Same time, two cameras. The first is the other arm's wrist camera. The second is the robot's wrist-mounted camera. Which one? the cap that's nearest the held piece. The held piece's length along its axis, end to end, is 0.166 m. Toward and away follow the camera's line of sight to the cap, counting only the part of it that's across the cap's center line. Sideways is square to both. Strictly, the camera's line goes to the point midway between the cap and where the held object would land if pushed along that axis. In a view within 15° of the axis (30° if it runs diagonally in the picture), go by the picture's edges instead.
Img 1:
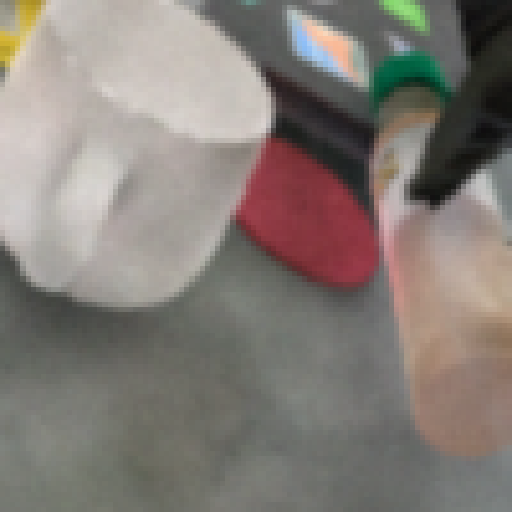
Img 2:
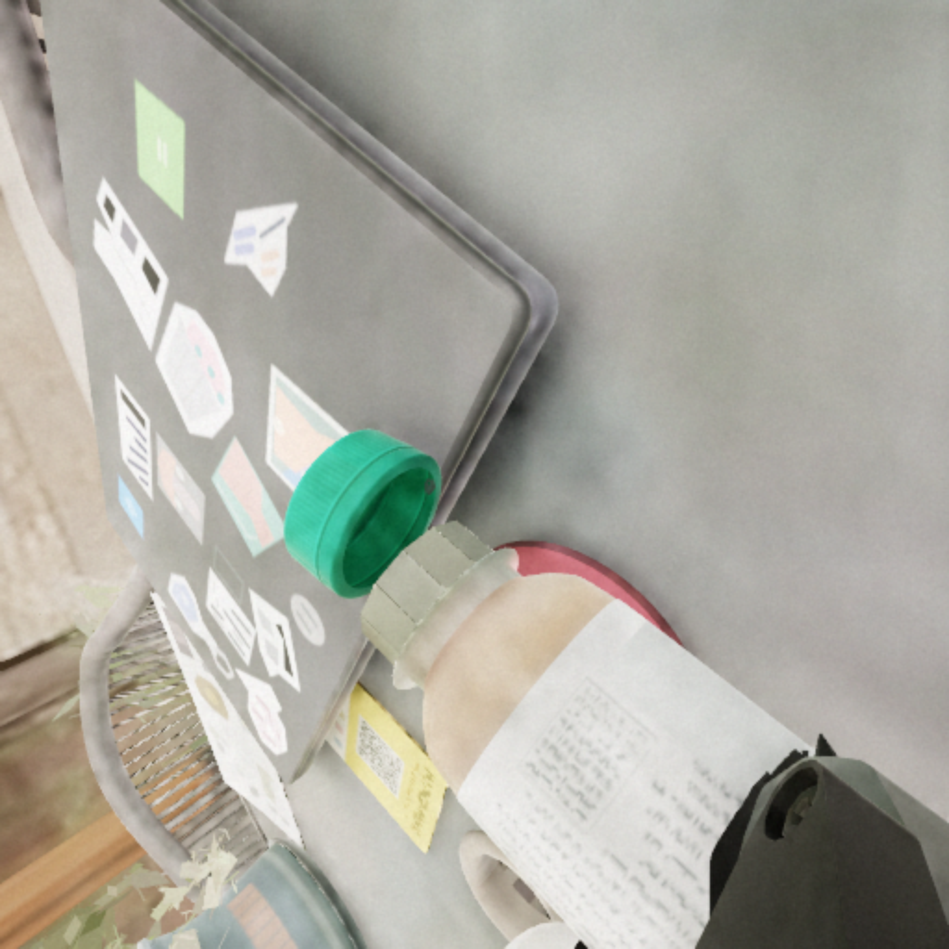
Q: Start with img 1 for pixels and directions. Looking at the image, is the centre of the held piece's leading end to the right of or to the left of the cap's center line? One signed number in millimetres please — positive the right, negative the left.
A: -2.2
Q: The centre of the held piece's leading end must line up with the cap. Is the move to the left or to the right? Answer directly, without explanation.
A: Right
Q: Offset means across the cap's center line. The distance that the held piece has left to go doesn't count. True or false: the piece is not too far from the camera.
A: True
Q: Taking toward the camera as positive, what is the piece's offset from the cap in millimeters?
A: 7.1 mm
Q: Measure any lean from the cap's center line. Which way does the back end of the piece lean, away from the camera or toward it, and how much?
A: Toward the camera, 8 degrees.
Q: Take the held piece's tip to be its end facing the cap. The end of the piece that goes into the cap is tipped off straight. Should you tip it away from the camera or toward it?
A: toward
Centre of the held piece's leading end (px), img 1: (411, 119)
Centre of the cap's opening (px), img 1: (413, 111)
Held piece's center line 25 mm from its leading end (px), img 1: (422, 154)
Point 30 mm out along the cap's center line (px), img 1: (426, 160)
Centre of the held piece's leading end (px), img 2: (416, 578)
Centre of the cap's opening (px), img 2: (392, 528)
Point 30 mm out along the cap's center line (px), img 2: (491, 593)
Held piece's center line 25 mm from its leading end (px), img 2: (492, 649)
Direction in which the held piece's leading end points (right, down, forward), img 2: [-0.72, -0.56, 0.41]
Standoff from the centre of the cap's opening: 11.6 mm
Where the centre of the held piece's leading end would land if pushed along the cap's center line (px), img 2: (380, 554)
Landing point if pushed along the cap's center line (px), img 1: (406, 101)
